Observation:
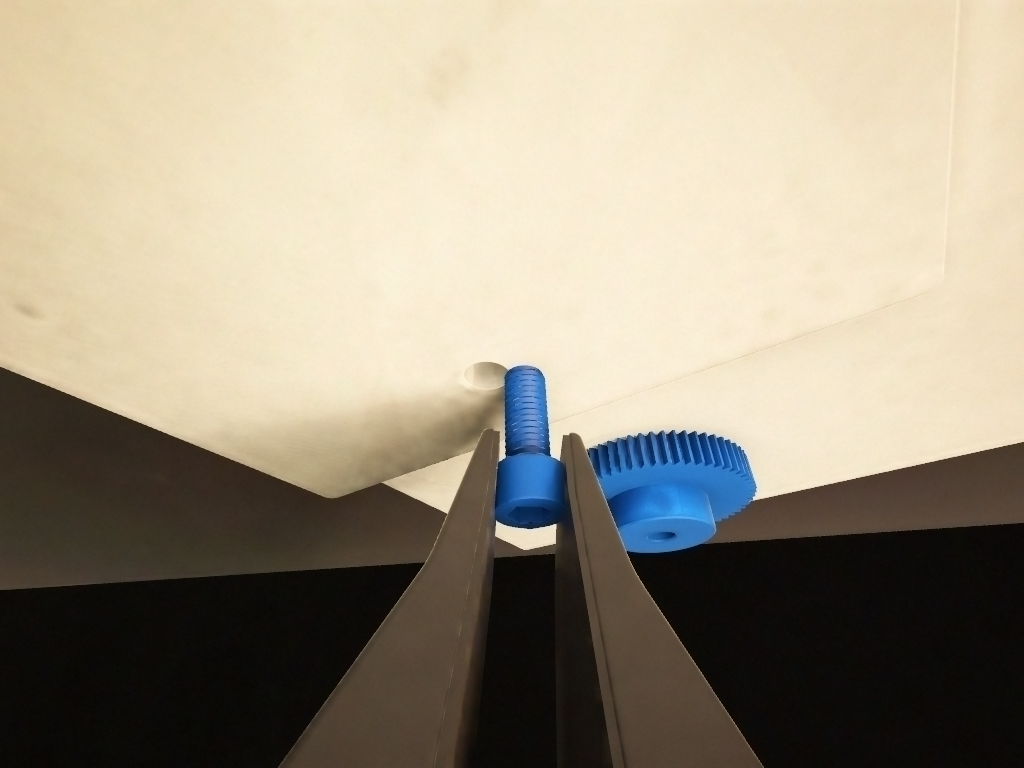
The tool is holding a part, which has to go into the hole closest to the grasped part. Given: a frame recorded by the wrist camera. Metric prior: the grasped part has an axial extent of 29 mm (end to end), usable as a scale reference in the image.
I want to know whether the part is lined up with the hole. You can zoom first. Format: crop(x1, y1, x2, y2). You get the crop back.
crop(420, 290, 630, 500)
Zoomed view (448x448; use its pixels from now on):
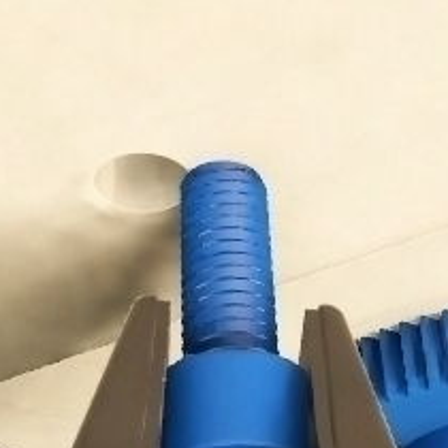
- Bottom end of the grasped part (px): (223, 187)
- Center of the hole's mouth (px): (143, 184)
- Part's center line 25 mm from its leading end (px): (234, 437)
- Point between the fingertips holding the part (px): (241, 351)
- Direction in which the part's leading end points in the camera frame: [-0.02, -0.79, 0.61]
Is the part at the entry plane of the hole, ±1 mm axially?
Yes
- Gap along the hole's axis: 0 mm
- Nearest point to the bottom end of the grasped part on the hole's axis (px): (143, 187)
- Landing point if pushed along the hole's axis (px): (223, 185)
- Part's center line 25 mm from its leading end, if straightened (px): (230, 440)
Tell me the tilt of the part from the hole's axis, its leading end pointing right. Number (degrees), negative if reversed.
-1
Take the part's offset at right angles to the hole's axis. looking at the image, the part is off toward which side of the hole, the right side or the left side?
the right side
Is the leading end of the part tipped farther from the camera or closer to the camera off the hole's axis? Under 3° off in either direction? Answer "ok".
ok
